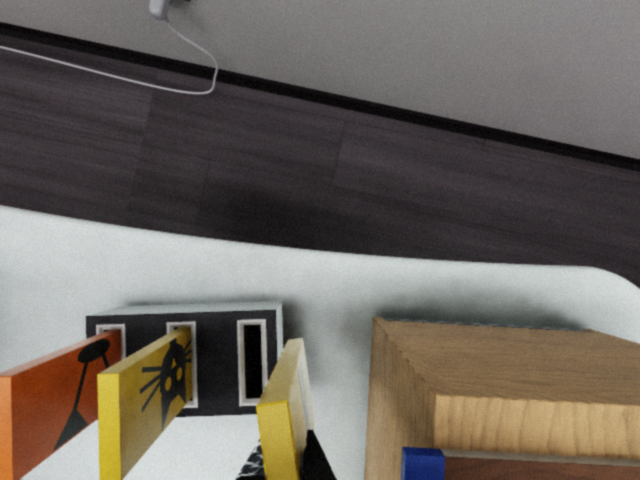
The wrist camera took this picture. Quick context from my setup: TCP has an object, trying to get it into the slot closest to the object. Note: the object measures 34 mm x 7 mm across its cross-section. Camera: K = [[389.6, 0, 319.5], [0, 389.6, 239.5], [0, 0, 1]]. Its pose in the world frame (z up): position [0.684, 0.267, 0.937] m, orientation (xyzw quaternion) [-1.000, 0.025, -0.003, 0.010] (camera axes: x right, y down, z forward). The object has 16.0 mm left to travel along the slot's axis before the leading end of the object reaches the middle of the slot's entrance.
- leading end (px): (300, 377)
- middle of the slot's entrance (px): (252, 362)
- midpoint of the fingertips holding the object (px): (291, 450)
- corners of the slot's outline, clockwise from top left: (240, 323), (262, 322), (264, 401), (242, 402)
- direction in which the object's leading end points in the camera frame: [-0.01, 0.10, 0.99]
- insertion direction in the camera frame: [-0.01, 0.02, 1.00]
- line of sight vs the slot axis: 19°
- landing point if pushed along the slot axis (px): (302, 366)

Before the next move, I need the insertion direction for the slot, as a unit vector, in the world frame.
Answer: [0.00, 0.00, -1.00]

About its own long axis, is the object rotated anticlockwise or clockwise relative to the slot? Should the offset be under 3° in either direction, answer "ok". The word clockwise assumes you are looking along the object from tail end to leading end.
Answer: anticlockwise

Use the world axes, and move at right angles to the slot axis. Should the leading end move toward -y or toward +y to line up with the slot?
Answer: +y

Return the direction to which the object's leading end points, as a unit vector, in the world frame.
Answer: [-0.01, -0.08, -1.00]

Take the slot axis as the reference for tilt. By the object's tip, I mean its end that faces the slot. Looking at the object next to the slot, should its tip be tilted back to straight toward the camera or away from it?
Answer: Its tip should be tilted back toward the camera.

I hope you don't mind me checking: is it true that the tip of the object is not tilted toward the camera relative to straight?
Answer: Yes

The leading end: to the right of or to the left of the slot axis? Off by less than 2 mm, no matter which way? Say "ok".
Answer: right

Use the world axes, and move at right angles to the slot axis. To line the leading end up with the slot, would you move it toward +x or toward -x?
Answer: -x
